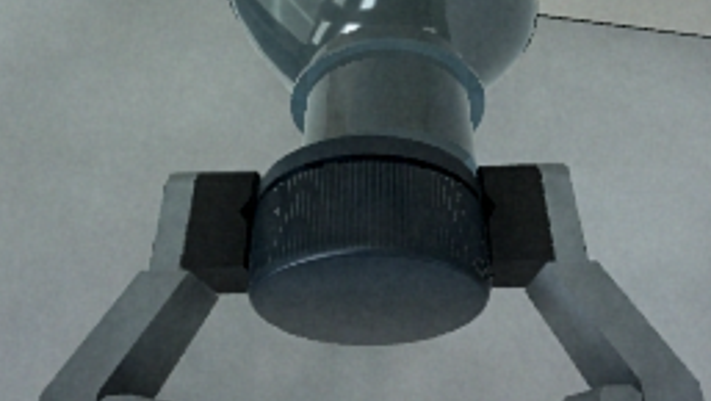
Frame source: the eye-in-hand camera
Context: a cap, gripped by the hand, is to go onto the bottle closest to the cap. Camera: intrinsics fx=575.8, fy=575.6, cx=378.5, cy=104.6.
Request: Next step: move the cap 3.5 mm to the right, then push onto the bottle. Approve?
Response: Yes. It's already straight, so go ahead.
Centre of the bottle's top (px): (388,181)
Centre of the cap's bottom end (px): (369,202)
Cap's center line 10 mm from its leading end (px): (369,254)
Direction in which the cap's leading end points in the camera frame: [-0.01, -0.76, 0.65]
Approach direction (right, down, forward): [-0.01, -0.77, 0.64]
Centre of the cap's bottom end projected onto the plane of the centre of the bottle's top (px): (369,180)
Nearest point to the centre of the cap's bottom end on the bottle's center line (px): (389,203)
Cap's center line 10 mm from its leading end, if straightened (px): (369,254)
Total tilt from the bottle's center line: 1 degree
